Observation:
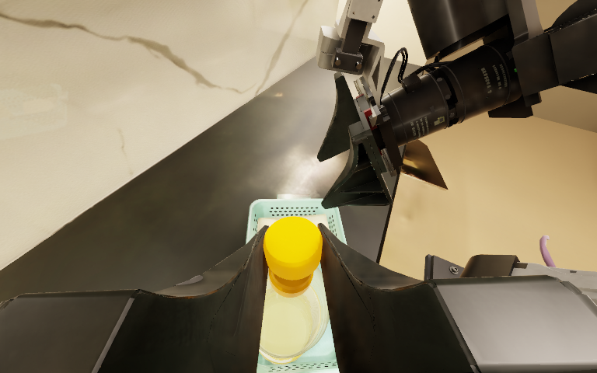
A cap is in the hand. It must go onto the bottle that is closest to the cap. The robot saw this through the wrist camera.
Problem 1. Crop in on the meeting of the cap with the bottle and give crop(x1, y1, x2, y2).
crop(220, 190, 340, 310)
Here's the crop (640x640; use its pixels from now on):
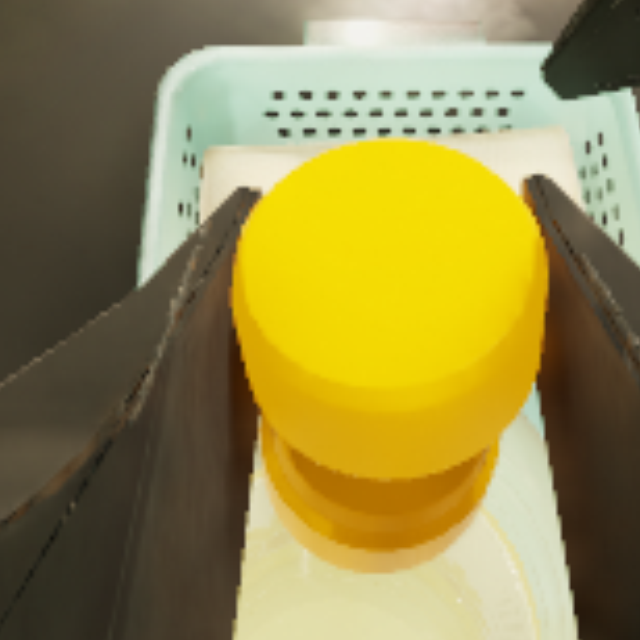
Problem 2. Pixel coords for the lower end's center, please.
(393, 335)
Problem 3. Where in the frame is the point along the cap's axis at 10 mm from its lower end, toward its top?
(390, 284)
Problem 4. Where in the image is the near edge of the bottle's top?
(367, 515)
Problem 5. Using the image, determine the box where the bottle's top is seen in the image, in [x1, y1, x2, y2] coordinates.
[274, 298, 494, 516]
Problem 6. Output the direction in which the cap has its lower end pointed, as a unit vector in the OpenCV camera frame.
[0.02, 0.75, 0.66]
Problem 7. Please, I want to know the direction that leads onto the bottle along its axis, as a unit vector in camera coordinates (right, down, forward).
[-0.08, 0.66, 0.74]
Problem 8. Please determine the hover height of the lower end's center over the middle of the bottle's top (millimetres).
19.0
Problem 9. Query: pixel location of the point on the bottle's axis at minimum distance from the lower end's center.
(394, 333)
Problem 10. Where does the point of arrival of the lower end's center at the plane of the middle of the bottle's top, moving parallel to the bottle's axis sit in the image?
(383, 401)
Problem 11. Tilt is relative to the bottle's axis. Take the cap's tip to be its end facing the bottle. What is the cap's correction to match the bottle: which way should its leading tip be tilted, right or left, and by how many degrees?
Left, 7 degrees
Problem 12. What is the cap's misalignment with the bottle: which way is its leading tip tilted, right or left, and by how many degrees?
Right, 7 degrees
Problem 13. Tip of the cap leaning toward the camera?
Yes
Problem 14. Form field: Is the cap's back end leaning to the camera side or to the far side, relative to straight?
The back end leans 6° to the far side.
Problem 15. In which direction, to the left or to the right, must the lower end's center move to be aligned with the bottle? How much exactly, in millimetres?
0.1 mm right
